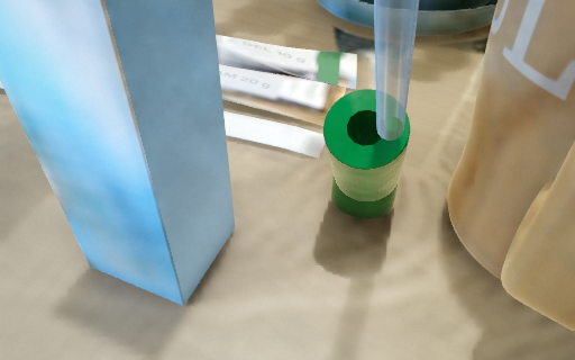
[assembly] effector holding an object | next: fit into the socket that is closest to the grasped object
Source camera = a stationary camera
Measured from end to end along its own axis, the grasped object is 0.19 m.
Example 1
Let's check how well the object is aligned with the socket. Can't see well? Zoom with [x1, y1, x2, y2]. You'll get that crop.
[300, 40, 460, 200]
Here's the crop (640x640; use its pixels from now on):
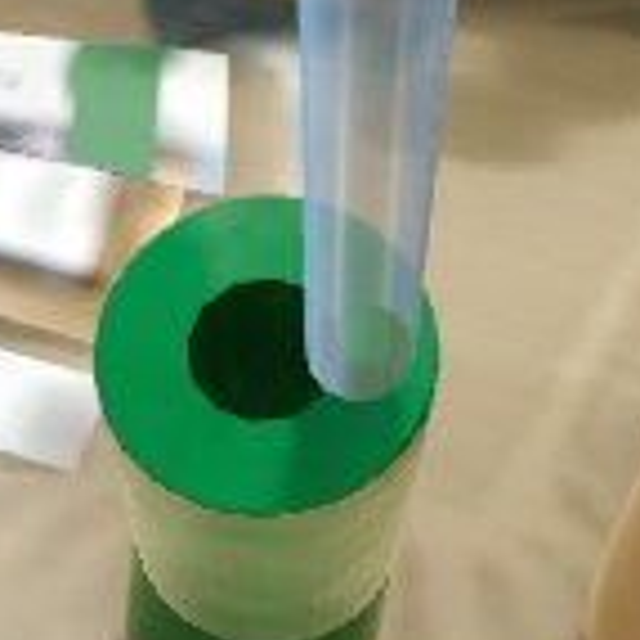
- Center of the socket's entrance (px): [263, 349]
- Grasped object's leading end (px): [359, 351]
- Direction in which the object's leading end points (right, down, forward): [0.19, 0.29, 0.94]
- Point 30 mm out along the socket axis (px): [259, 165]
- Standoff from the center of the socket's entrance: 4 mm
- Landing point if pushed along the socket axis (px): [357, 370]
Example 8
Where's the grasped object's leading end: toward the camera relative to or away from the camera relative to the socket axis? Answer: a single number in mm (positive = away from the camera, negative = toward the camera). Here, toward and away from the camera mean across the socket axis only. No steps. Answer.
-2
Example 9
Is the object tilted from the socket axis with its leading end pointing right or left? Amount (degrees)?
Right, 1°
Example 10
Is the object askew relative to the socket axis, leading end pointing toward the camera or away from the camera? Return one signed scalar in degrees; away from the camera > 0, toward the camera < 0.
-1
